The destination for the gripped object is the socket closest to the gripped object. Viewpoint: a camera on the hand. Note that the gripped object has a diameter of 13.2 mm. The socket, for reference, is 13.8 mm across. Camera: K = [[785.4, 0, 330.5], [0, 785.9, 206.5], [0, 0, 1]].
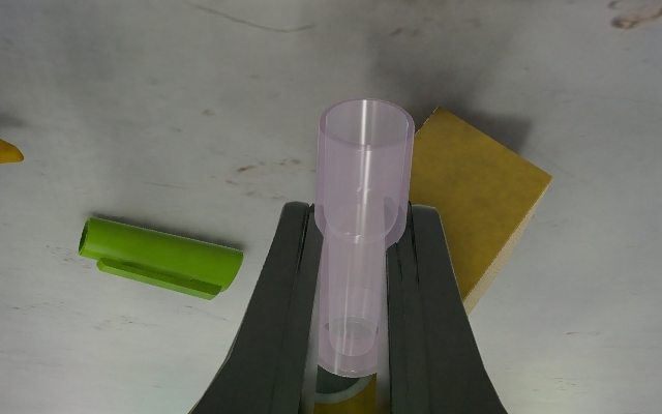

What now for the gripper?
Tilt the gripped object's rear end 2.8 degrees left and 28.0 degrees toward the bottom of the picture, pivoting on its leading end. Shift the gripped object 3.9 mm left. Then slide it straight in.
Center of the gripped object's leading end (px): (351, 344)
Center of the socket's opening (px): (326, 350)
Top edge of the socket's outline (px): (326, 308)
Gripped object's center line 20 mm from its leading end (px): (358, 245)
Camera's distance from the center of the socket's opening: 12.7 cm
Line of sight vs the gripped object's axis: 41.7 degrees
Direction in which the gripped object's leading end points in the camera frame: [-0.03, 0.78, 0.62]
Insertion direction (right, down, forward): [0.02, 0.40, 0.92]
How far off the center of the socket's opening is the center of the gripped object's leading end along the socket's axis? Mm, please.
Unclear when looking along the axis: about 2 to 16 mm. A look from the side would settle it.
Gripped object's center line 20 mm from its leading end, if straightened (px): (352, 307)
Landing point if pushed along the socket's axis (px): (351, 352)
